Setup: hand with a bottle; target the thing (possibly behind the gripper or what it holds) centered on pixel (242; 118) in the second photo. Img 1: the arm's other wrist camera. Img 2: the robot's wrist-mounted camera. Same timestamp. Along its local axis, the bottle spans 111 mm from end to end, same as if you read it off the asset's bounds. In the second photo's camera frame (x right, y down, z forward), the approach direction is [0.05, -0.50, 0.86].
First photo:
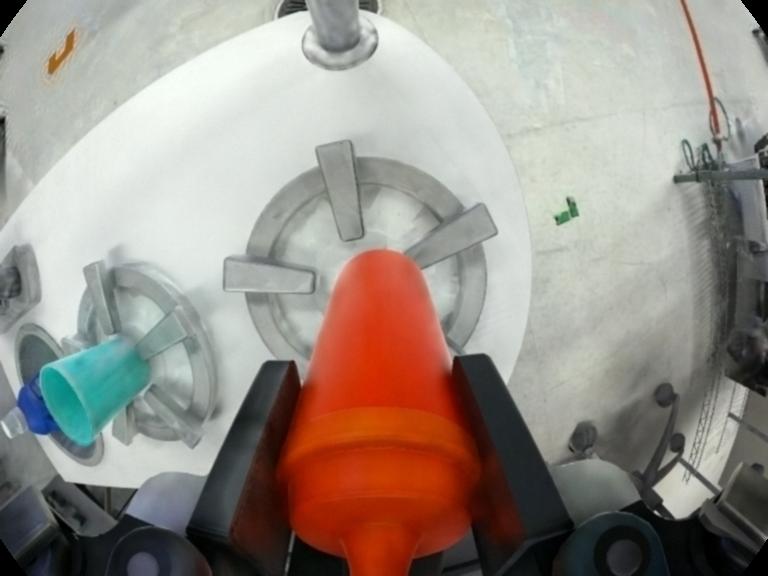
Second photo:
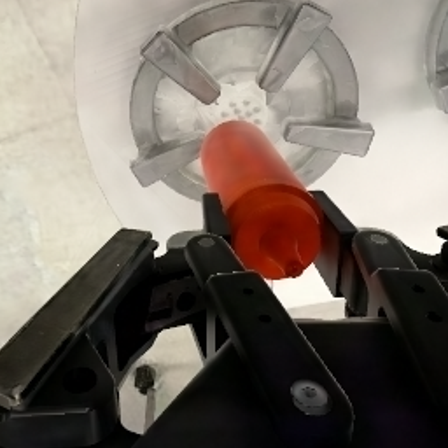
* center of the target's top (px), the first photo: (363, 284)
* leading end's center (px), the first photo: (381, 292)
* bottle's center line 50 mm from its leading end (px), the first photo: (381, 372)
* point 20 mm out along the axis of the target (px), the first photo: (362, 292)
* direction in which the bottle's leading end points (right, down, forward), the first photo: [-0.01, -0.40, 0.92]
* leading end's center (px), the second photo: (234, 153)
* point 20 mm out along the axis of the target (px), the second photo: (246, 133)
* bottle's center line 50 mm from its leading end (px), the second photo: (252, 188)
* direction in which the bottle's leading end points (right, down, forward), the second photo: [0.02, -0.30, 0.95]
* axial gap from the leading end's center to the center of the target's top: 36.7 mm
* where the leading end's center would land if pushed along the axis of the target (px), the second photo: (228, 123)
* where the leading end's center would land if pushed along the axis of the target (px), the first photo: (378, 277)
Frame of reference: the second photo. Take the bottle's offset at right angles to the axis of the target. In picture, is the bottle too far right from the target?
No
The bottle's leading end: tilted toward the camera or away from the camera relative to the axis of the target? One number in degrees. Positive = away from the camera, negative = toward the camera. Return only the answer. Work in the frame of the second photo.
12
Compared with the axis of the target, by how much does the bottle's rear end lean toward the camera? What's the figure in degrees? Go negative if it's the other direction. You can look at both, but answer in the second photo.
12
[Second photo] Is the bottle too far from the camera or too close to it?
Too far from the camera, by 1.0 mm.
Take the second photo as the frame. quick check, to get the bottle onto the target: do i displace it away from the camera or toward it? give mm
toward the camera, 1.0 mm
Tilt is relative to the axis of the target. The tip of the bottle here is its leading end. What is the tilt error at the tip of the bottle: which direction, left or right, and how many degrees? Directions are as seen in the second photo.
Left, 5°
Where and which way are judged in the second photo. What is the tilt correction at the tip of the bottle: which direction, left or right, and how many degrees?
Right, 5°
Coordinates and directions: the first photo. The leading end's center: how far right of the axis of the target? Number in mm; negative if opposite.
7.6
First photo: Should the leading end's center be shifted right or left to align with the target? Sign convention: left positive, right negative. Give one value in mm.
7.6
